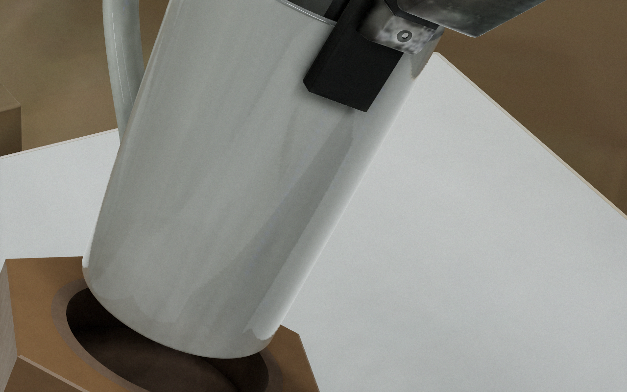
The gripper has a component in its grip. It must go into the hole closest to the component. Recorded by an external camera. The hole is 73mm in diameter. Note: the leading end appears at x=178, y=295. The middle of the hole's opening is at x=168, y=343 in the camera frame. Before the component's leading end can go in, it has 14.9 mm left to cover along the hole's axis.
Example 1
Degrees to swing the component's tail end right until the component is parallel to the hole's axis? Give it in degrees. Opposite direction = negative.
-1
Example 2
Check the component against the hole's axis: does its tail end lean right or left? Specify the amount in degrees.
Right, 1 deg
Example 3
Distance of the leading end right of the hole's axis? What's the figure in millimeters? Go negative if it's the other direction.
-3
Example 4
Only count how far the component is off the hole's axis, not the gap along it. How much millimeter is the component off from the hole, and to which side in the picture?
3 mm to the left
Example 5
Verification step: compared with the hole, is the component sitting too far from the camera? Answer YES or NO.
YES
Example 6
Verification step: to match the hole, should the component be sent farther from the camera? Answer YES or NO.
NO
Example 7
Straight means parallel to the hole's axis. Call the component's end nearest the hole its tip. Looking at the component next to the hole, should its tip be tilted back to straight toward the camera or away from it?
Its tip should be tilted back toward the camera.
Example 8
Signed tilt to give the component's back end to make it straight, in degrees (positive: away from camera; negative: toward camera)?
+3°
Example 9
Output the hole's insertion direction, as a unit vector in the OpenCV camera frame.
[-0.38, 0.85, 0.36]
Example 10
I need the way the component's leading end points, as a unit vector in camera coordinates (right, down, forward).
[-0.39, 0.82, 0.42]
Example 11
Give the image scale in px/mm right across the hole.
3.0
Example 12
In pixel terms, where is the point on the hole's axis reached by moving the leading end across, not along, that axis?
x=184, y=306
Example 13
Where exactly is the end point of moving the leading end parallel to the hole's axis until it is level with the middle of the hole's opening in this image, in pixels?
x=163, y=332
